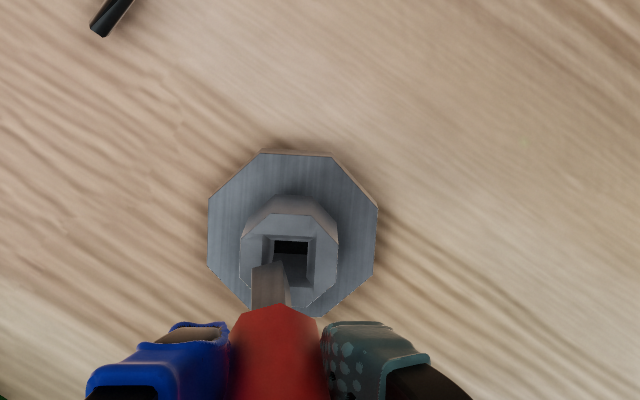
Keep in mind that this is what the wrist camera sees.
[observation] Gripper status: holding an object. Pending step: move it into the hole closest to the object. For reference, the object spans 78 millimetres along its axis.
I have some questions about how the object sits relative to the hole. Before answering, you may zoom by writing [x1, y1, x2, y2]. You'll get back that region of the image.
[220, 220, 350, 350]
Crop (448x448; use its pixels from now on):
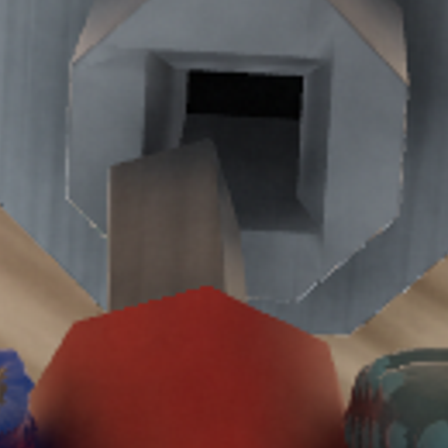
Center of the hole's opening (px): x=235, y=142
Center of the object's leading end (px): x=173, y=187
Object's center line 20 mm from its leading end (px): x=180, y=321
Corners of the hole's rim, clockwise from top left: x=154, y=56, x=324, y=66, x=315, y=226, x=147, y=217
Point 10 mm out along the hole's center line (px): x=229, y=189
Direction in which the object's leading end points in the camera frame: [-0.09, -0.33, 0.94]
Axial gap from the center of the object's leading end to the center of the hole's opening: 1.0 mm
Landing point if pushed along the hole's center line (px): x=174, y=182
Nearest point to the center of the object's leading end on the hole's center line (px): x=235, y=146
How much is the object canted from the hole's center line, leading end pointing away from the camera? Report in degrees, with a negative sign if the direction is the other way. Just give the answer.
-4
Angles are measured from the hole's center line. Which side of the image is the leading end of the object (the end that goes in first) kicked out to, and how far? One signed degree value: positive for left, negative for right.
6°
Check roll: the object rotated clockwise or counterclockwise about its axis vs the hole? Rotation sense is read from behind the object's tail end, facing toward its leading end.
Counterclockwise
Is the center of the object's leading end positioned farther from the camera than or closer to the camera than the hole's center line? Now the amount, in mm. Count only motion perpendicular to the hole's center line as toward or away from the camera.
3.8 mm farther
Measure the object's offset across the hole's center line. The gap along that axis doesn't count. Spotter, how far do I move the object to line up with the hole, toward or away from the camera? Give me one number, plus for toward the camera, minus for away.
+3.8 mm
